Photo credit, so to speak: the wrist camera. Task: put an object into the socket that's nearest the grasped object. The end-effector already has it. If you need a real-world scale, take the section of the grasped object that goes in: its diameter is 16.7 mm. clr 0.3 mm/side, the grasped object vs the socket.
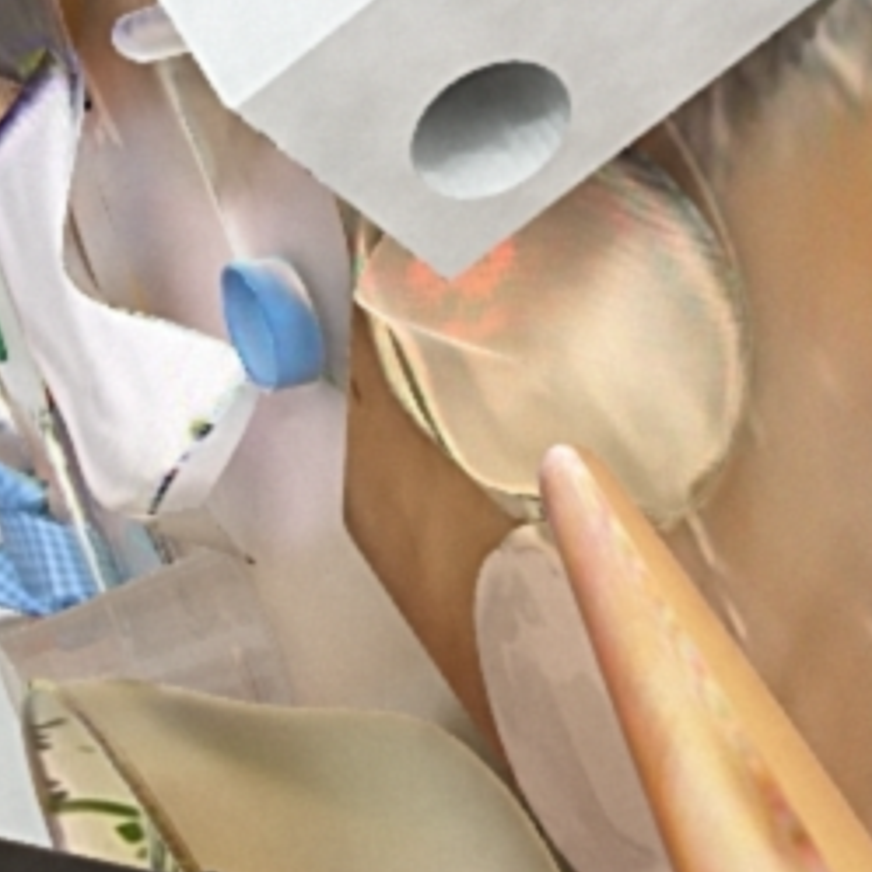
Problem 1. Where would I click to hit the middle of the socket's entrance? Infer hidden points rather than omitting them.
x=492, y=132
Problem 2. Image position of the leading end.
x=558, y=451
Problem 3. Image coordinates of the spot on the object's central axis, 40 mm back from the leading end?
x=753, y=826
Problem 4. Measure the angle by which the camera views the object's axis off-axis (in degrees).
70.5 deg
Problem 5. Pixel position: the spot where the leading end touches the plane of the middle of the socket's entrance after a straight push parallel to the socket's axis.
x=387, y=186
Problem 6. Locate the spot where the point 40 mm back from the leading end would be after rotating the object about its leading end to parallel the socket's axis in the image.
x=780, y=797
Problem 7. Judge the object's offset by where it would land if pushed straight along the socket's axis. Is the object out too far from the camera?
No
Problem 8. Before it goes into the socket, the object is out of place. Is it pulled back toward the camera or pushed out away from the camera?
Pulled back
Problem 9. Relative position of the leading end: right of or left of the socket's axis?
left
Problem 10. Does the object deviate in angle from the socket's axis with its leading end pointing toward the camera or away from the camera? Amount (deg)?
toward, 9.3 deg
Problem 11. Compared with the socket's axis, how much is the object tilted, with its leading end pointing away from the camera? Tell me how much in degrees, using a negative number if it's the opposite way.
-9.3
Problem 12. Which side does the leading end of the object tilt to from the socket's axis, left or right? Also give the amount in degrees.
right, 5.5 deg
